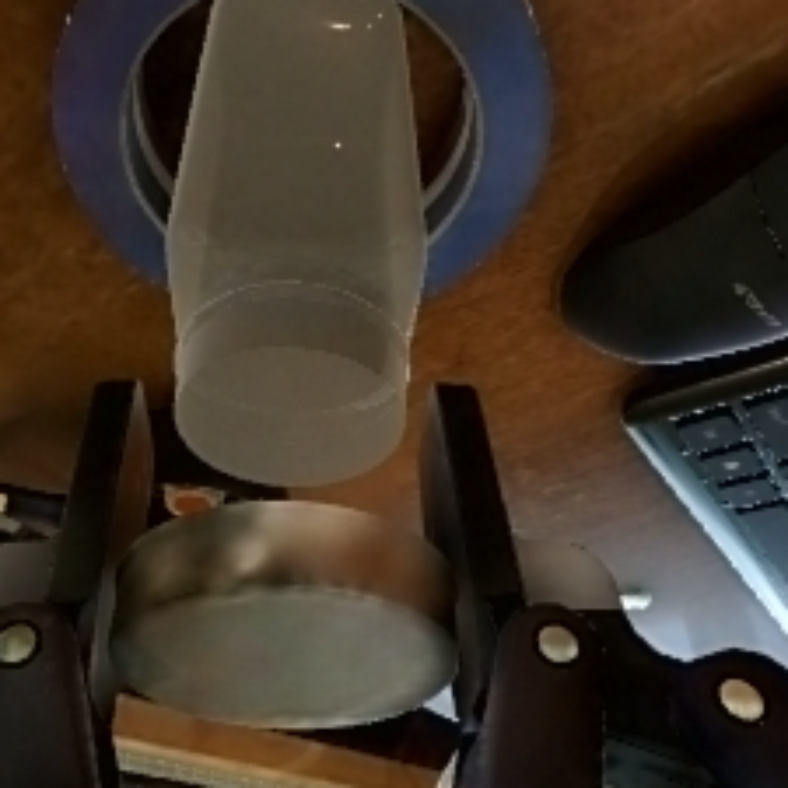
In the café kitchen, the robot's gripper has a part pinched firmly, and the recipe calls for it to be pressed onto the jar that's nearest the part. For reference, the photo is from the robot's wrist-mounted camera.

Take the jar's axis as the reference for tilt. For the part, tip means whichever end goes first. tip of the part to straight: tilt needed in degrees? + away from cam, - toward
-3°
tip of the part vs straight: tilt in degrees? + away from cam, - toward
+3°
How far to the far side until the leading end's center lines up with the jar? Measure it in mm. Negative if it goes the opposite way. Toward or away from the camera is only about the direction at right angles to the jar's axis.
+0.4
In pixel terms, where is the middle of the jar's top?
(289, 426)
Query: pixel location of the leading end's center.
(286, 593)
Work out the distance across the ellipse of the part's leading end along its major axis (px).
340 px
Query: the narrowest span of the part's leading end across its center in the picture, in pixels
164 px
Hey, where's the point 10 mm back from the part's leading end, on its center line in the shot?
(283, 665)
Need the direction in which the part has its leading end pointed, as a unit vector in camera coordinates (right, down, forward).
[0.02, -0.75, 0.66]
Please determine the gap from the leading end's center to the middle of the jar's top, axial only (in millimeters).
28.4 mm
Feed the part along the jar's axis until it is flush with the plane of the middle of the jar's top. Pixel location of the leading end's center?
(292, 424)
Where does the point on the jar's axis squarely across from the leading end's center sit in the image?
(282, 594)
